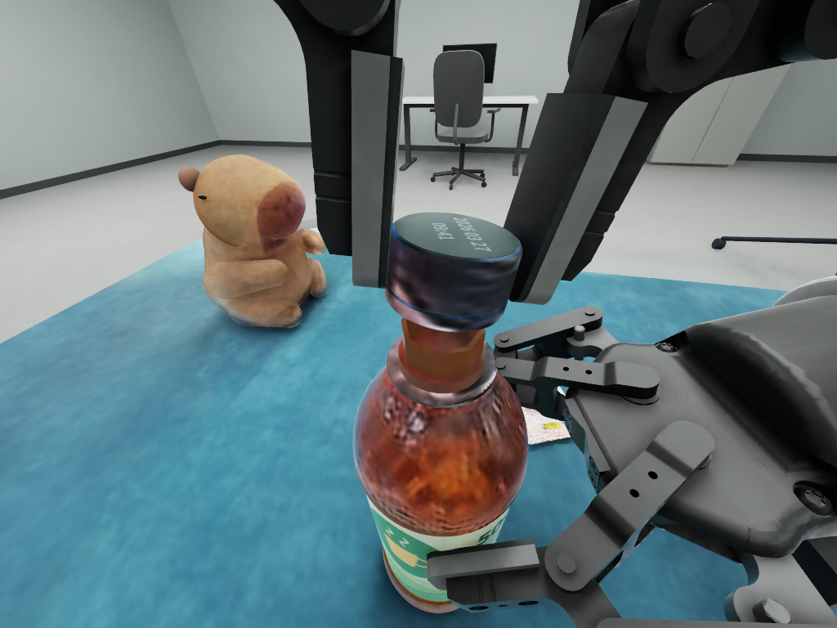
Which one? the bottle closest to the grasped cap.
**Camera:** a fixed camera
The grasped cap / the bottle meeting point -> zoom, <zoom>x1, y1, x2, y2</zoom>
<zoom>300, 160, 560, 420</zoom>
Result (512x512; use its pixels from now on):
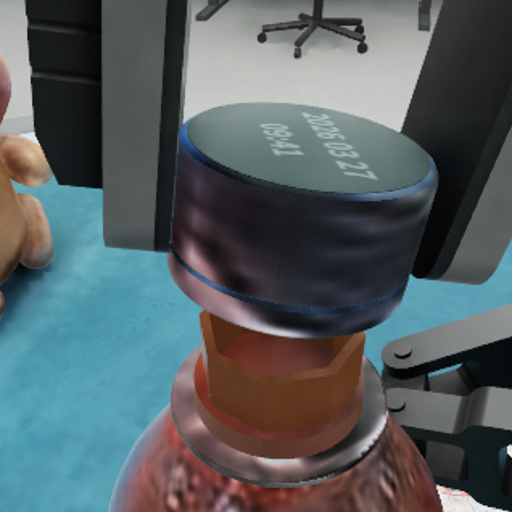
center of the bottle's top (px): (279, 323)
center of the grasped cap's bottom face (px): (284, 265)
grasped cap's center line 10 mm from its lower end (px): (299, 189)
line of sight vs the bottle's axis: 50 degrees
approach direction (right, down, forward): [0.02, 0.78, 0.62]
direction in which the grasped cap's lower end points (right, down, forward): [-0.11, 0.81, 0.57]
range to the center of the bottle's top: 8.3 cm
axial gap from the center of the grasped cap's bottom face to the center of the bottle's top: 12 mm
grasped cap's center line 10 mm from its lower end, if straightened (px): (288, 191)
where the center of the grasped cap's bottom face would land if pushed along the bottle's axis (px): (281, 341)
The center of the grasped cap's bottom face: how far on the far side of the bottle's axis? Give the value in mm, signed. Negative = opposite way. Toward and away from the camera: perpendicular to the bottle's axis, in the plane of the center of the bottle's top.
-4
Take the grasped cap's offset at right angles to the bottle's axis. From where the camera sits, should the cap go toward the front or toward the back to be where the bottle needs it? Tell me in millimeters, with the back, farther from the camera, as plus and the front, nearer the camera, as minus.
+4 mm
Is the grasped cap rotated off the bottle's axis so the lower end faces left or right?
left
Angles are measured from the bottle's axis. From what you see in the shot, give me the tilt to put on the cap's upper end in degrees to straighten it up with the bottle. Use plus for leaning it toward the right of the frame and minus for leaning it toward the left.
-7°
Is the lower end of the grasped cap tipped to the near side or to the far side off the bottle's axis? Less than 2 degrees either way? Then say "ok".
near side
